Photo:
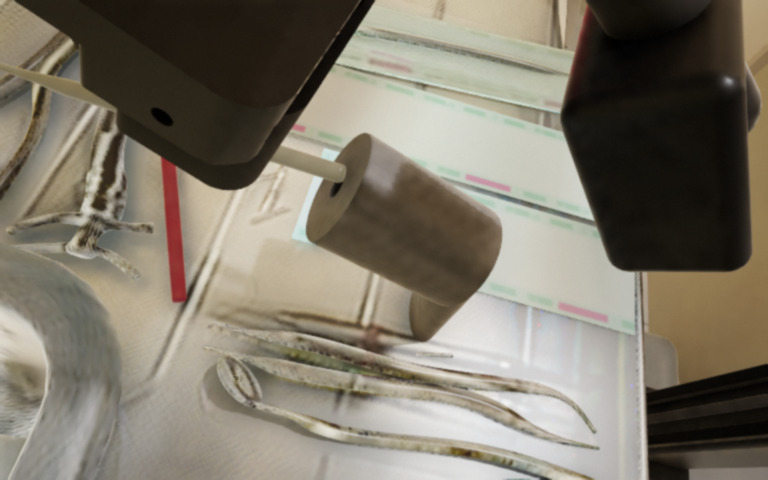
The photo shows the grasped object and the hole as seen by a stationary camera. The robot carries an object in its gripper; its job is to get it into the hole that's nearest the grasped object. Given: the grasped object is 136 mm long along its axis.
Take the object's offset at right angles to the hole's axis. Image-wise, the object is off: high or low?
High
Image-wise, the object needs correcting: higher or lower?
Lower
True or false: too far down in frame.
False
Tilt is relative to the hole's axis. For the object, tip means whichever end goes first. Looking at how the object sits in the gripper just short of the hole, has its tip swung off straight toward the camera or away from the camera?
Its tip has swung 32.5° toward the camera.
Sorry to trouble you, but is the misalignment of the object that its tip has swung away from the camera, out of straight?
No
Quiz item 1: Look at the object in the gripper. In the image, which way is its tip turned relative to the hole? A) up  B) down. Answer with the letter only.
A
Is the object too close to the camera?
Yes.
